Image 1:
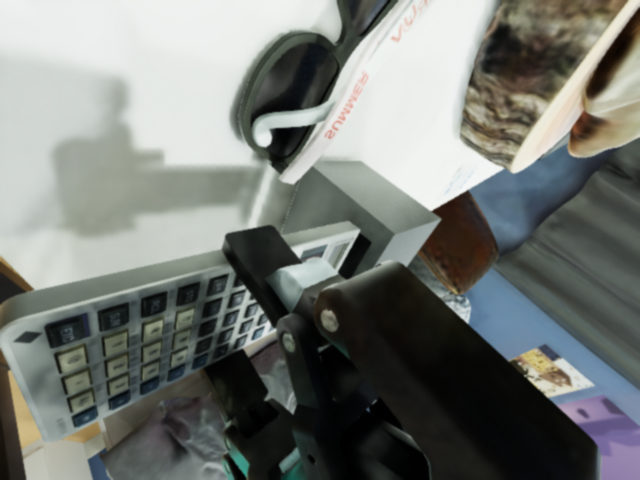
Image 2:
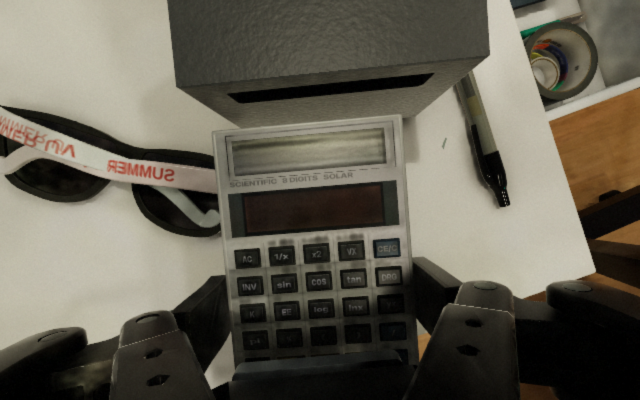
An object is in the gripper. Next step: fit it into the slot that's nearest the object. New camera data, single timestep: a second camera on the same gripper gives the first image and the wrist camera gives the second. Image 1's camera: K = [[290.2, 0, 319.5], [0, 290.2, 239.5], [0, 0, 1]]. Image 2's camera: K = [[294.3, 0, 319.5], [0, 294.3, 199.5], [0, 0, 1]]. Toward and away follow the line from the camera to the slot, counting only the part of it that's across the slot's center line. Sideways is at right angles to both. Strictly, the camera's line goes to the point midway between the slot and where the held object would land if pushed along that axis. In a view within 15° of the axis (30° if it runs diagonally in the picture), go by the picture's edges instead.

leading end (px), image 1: (330, 269)
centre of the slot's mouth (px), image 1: (339, 278)
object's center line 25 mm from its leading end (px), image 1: (300, 281)
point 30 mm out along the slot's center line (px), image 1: (306, 292)
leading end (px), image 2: (306, 124)
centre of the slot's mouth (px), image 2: (329, 89)
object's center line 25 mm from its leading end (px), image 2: (311, 190)
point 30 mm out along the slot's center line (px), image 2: (335, 170)
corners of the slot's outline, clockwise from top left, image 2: (226, 93), (435, 72), (423, 85), (238, 104)
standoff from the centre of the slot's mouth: 12 mm
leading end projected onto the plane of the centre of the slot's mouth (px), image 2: (303, 94)
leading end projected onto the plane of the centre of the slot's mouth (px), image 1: (342, 264)
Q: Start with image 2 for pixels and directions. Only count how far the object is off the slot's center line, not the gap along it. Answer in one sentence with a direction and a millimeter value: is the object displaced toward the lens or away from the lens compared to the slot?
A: It is displaced 3 mm away from the lens.
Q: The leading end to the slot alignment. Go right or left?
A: right
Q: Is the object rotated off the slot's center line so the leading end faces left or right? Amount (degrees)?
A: 0°
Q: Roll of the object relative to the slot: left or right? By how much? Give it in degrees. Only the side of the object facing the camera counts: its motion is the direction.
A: 0°
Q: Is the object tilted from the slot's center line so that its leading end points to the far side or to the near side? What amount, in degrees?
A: 0°
